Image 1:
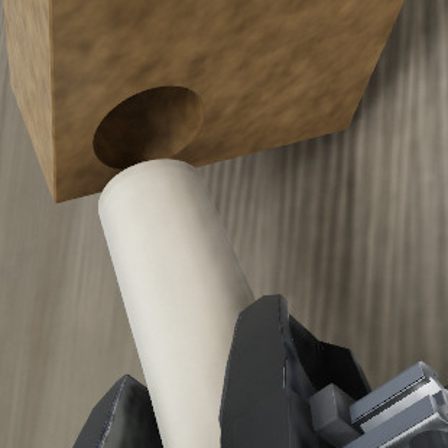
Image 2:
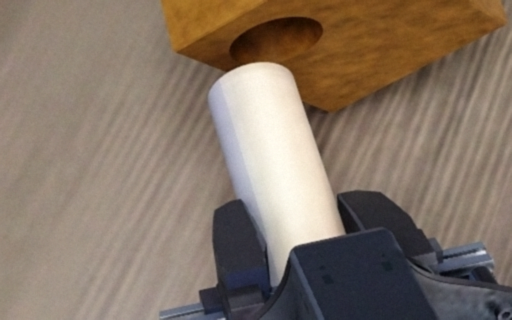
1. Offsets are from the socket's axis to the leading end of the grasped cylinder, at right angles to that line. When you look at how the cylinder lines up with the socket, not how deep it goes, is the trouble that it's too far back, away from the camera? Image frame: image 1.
Yes
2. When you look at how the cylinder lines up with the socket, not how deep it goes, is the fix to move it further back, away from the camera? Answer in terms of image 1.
No
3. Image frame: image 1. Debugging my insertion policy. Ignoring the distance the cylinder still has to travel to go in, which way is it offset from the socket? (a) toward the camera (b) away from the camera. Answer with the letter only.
b
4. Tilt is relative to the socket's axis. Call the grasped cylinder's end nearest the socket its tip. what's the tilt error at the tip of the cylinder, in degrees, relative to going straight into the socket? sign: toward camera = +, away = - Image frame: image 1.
-9°
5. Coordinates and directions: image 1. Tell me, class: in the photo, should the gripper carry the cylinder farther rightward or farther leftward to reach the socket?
It should carry it farther rightward.
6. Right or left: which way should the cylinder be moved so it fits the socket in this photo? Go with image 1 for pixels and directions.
right
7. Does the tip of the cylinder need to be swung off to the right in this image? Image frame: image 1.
No.
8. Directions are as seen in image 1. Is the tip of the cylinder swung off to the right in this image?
Yes.
